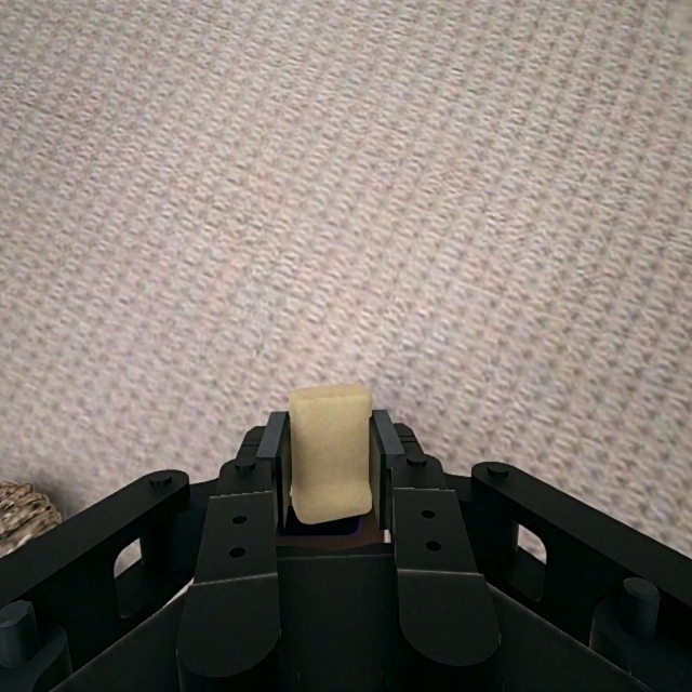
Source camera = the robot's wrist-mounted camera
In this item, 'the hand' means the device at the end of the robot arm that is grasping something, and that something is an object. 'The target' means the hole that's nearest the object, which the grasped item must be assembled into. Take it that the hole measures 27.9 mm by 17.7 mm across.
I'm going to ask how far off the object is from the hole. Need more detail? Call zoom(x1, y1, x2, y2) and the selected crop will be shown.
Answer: zoom(220, 370, 430, 580)
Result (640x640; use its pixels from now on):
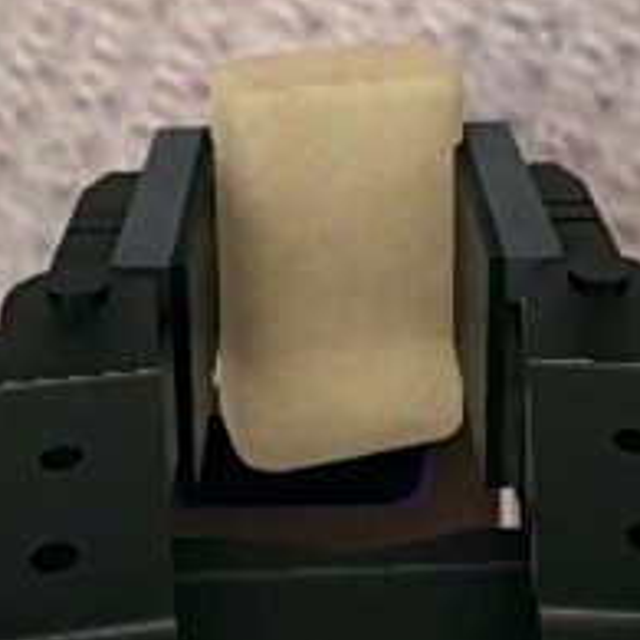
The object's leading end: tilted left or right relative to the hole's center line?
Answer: left
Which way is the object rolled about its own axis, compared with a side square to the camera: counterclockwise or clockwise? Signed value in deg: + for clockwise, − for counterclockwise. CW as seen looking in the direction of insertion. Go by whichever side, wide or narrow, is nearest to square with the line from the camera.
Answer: -16
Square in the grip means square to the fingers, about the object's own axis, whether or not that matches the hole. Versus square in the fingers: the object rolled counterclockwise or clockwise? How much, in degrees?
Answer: 15 degrees counterclockwise
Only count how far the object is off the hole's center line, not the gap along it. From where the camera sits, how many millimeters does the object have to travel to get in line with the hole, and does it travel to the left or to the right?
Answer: 5 mm, to the left
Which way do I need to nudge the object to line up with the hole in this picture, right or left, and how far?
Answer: Left, 5 mm
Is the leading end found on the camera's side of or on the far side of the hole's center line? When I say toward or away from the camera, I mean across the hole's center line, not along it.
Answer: far side
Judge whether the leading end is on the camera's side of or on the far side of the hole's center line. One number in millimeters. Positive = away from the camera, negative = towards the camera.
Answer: 4
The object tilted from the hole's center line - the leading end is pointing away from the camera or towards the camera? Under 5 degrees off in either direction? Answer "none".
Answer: none
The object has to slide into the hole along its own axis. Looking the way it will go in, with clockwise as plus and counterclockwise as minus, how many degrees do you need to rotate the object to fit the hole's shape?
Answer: +23°
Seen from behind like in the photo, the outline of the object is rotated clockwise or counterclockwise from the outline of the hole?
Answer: counterclockwise
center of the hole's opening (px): [296, 457]
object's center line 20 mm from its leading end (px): [339, 257]
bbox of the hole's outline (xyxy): [160, 413, 426, 506]
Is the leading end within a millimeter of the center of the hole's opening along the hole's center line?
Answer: yes
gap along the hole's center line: 1 mm
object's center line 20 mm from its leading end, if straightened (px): [328, 256]
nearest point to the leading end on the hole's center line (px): [295, 450]
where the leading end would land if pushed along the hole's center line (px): [341, 431]
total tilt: 4 degrees
